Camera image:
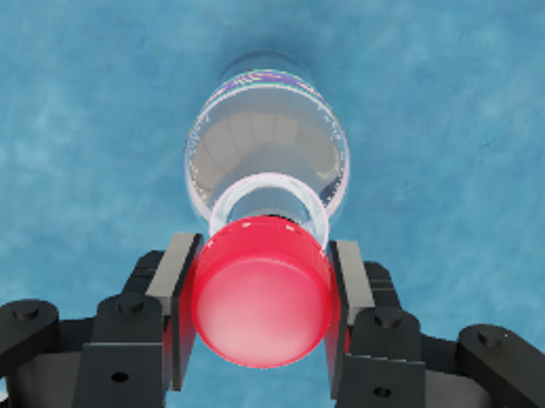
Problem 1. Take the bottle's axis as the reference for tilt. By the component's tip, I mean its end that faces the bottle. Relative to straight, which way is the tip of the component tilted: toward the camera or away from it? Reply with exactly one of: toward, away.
toward
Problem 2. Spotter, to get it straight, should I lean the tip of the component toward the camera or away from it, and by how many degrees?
Away from the camera, 4°
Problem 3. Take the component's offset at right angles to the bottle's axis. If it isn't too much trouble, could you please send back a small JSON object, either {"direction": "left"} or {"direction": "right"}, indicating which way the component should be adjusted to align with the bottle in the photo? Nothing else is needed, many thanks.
{"direction": "right"}
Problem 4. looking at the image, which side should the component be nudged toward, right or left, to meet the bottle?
right
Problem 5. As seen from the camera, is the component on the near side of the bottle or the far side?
near
